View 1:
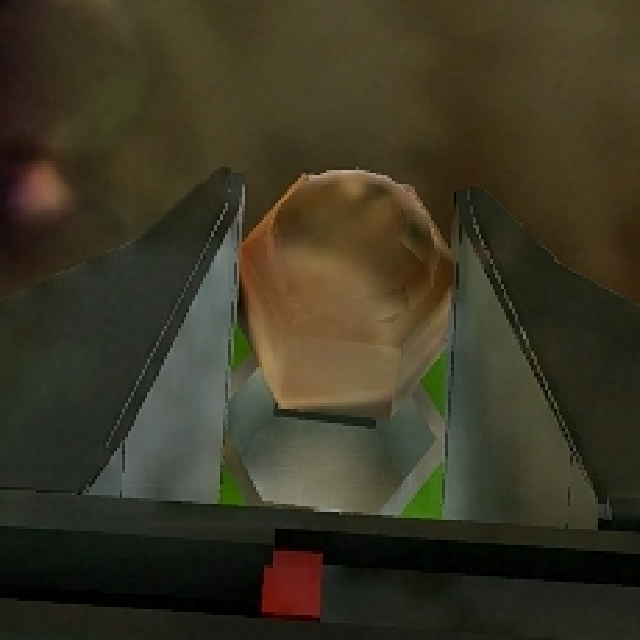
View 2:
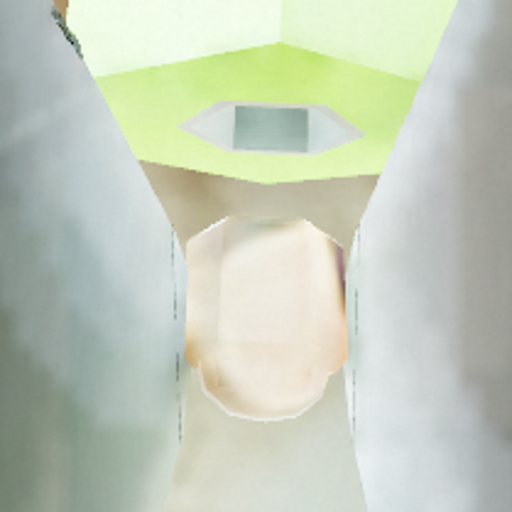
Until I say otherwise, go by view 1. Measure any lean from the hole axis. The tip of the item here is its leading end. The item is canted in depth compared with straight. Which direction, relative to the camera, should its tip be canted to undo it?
Toward the camera
